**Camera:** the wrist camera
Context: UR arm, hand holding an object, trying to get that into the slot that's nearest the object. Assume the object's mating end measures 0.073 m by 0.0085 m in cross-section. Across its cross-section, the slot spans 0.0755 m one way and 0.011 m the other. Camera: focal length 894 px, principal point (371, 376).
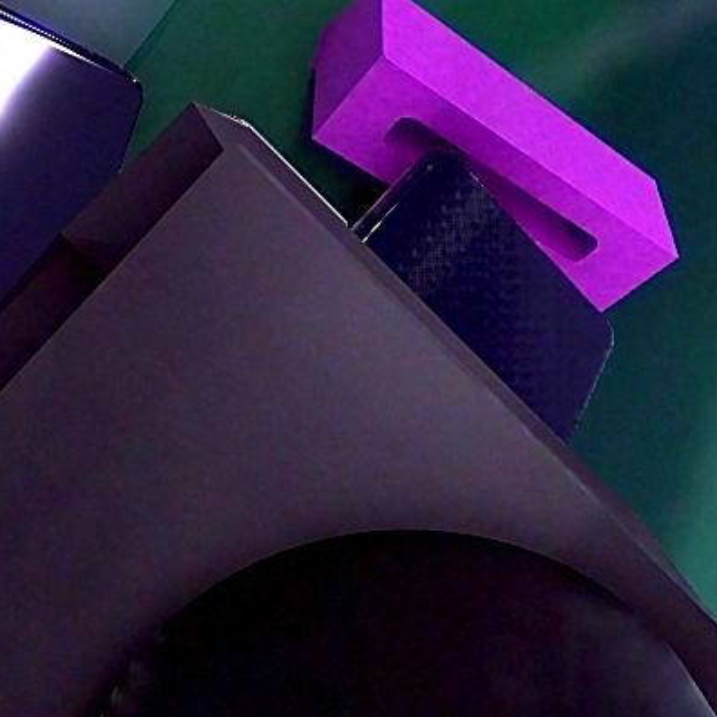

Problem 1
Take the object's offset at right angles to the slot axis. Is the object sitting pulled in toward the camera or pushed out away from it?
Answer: Pushed out away from the camera, 3 mm.
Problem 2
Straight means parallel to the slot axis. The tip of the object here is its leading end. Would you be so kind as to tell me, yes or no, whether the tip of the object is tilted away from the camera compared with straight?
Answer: Yes
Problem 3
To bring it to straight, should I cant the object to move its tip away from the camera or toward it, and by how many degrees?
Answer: Tip toward the camera, 16°
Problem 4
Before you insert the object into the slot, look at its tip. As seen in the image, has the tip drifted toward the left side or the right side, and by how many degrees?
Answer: The right side, 23 degrees
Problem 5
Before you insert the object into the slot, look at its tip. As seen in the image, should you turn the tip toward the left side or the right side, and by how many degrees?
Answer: The left side, 23 degrees
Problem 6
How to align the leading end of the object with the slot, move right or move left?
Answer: Left
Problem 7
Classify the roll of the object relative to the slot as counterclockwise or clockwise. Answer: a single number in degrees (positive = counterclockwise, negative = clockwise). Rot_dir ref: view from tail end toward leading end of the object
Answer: 0
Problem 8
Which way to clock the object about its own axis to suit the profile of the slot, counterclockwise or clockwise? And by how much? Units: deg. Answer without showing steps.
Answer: 0°
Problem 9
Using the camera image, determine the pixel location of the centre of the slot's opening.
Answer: (497, 194)
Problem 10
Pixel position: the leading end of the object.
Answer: (523, 244)
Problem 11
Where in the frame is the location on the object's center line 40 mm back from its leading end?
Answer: (469, 326)
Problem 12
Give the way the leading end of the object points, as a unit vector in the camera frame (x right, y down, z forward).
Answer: [0.44, -0.59, 0.67]
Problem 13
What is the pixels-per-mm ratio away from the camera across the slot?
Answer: 2.7
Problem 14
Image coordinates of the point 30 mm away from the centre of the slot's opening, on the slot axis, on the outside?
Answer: (507, 269)
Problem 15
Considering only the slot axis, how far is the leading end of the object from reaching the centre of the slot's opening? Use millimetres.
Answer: 18 mm
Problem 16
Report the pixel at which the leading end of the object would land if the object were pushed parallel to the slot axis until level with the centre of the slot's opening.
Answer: (516, 200)
